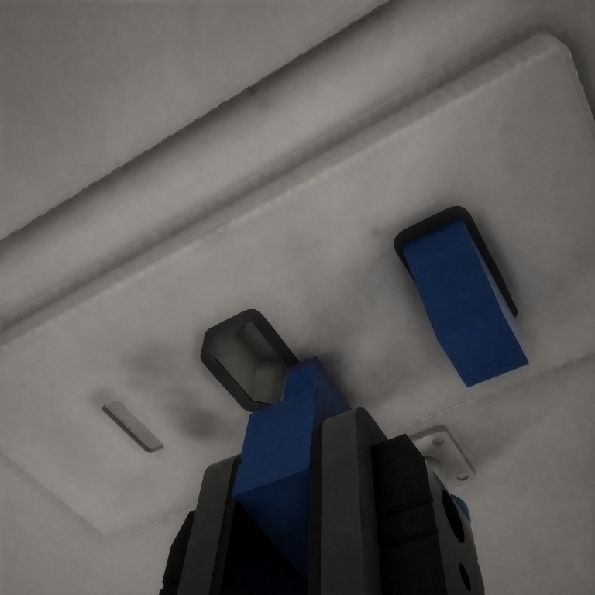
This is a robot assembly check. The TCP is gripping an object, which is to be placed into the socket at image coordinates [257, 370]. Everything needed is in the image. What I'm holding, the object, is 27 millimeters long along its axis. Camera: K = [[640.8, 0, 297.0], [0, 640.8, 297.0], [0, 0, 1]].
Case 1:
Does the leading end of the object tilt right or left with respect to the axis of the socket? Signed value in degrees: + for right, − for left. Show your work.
Leading end at [322, 402]
10 mm back along its center line: [318, 443]
If it were straight, that would be at [322, 447]
The difference has a component of 4.3 px left
At about 6.36 px/mm, that's 4.3 / 6.36 = 0.7 mm
Its rear end leans asin(0.7 / 10) = 4° that way, so its leading end points right
Answer: 4
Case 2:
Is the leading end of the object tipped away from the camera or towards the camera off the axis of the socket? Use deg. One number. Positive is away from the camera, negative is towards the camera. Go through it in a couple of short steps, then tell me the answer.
Leading end at [322, 402]
10 mm back along its center line: [318, 443]
If it were straight, that would be at [322, 447]
The difference has a component of 3.3 px towards the camera
At about 4.4 px/mm, that's 3.3 / 4.4 = 0.7 mm
Its rear end leans asin(0.7 / 10) = 4° that way, so its leading end points away from the camera
Answer: 4
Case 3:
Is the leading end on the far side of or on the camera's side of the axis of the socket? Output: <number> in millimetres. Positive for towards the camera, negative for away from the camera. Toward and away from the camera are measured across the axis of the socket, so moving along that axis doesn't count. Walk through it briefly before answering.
Leading end at [322, 402], socket at [257, 370]
Gap along the axis ≈ 3.1 mm
Pushed straight in, it lands at [321, 389]
Its miss has a component of 16.2 px away from the camera
Scale that way ≈ 4.33 px/mm
Offset = 16.2 / 4.33 = 3.7 mm
Answer: -3.7
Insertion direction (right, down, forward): [0.03, -0.57, 0.82]
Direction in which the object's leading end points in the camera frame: [0.09, -0.50, 0.86]
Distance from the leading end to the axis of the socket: 11.9 mm
